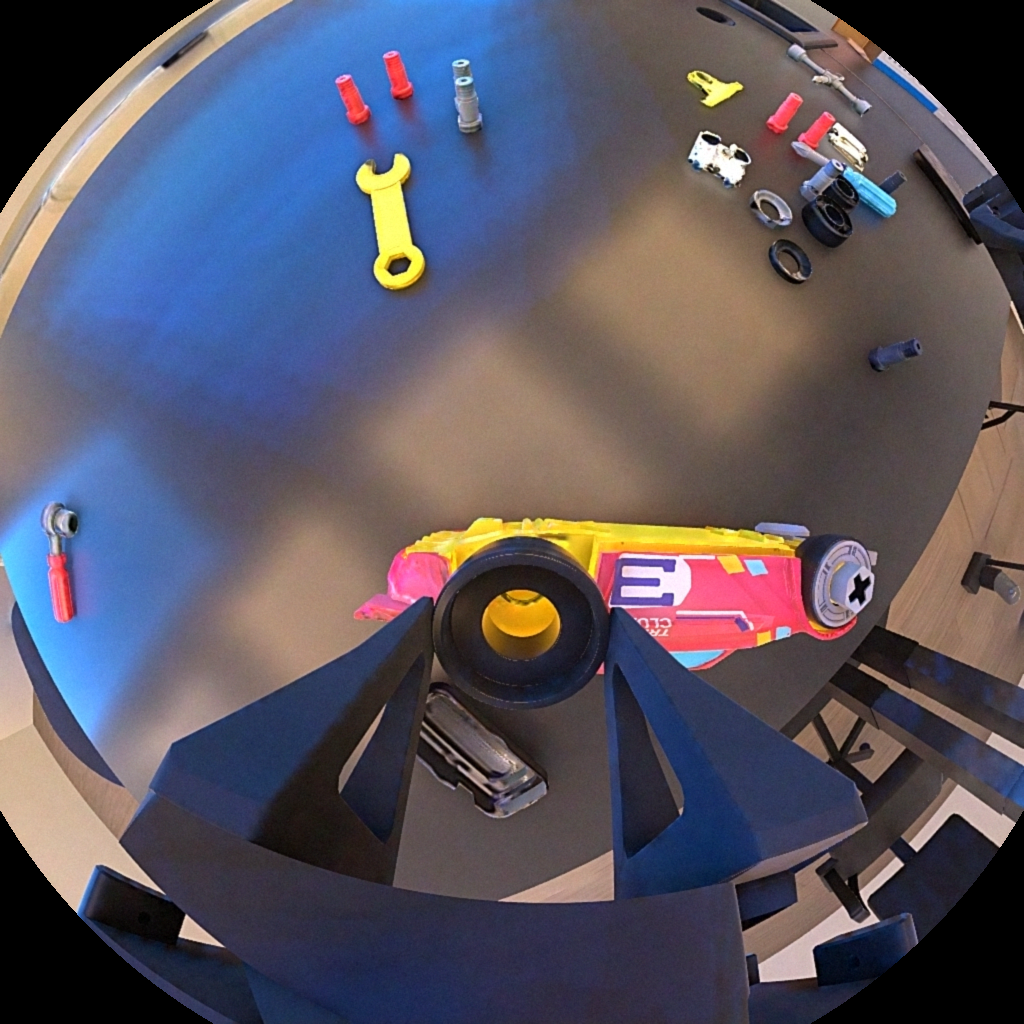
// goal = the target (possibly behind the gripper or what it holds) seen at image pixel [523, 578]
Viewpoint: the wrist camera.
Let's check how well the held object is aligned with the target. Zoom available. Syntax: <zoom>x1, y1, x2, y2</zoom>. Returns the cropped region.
<zoom>420, 480, 680, 740</zoom>
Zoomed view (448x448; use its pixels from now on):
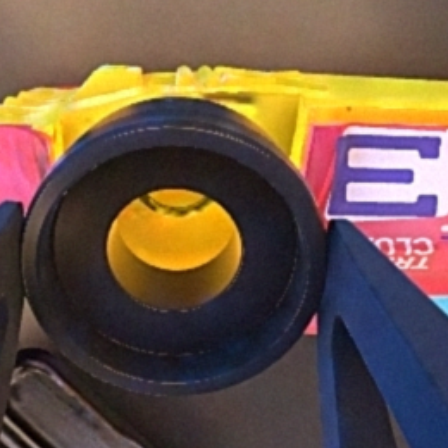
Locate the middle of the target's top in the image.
x=177, y=170
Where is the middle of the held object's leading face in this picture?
x=176, y=216
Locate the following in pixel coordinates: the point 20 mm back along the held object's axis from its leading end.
x=173, y=265
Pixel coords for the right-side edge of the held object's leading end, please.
x=299, y=215
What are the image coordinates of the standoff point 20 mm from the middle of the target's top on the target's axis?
x=178, y=195
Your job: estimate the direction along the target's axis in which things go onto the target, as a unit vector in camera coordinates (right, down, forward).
[0.02, -0.05, 1.00]
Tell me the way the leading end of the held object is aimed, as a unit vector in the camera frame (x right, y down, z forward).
[0.05, -0.16, 0.99]
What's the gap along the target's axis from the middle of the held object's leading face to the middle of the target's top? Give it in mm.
Can't tell exactly when looking along the axis: about 10 to 25 mm. A side view would settle it.
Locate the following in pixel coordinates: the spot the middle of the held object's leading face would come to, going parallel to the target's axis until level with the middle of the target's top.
x=175, y=192
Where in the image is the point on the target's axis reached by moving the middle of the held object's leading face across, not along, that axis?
x=178, y=190
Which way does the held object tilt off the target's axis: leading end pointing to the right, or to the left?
Right
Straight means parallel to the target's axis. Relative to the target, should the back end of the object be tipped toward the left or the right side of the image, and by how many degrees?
Toward the right side, 1.6 degrees
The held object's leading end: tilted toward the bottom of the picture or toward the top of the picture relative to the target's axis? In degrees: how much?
Up, 6.1°
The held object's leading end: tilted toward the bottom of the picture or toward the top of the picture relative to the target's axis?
Up
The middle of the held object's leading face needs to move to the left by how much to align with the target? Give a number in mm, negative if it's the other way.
-0.4
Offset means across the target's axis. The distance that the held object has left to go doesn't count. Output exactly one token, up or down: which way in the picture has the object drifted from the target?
down
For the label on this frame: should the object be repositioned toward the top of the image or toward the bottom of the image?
Top
